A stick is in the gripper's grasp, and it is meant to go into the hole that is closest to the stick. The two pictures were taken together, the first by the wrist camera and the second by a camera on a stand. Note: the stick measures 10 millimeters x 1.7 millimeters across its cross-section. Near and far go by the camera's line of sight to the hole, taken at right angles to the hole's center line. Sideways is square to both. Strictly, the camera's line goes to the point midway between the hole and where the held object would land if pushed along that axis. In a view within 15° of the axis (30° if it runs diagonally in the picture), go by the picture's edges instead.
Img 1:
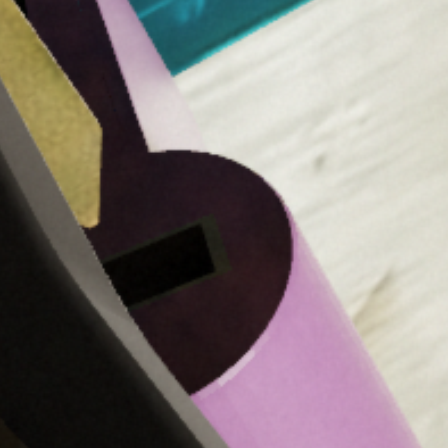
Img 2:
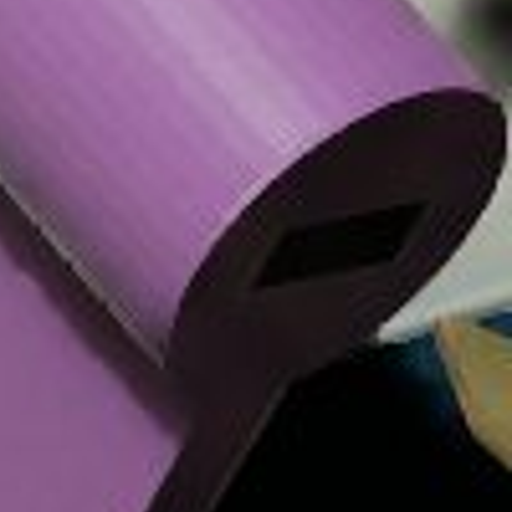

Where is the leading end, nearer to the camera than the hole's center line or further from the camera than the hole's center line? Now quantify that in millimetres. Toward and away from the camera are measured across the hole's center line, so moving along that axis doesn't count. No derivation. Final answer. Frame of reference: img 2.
Nearer, 1 mm
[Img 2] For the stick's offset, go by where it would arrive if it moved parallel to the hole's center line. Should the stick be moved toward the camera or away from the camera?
away from the camera
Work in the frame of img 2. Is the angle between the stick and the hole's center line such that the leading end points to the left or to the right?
Left
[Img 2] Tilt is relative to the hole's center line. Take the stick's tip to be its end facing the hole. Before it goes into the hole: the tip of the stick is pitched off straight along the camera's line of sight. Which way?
Away from the lens
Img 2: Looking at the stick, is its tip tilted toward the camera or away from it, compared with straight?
away
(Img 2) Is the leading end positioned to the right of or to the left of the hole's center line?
Right
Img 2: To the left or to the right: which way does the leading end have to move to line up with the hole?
Left
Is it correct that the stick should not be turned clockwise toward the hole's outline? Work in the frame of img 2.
No
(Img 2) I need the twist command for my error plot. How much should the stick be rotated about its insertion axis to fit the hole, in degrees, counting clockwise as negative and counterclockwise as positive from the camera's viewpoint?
-10.8°
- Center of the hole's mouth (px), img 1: [131, 278]
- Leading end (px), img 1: [90, 218]
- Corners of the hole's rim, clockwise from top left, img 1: [51, 285], [200, 223], [215, 271], [61, 334]
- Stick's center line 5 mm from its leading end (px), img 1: [65, 184]
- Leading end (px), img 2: [440, 324]
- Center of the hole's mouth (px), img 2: [339, 245]
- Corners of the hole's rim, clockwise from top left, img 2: [284, 229], [429, 199], [392, 260], [248, 291]
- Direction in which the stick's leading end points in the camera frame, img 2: [-0.59, -0.59, 0.54]
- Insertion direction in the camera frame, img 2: [-0.54, -0.69, 0.48]
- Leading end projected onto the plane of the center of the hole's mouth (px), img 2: [349, 223]
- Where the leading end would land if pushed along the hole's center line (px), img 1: [138, 294]
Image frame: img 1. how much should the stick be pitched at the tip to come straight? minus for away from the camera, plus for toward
+6.7°
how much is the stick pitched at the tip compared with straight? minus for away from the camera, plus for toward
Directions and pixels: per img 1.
-6.7°
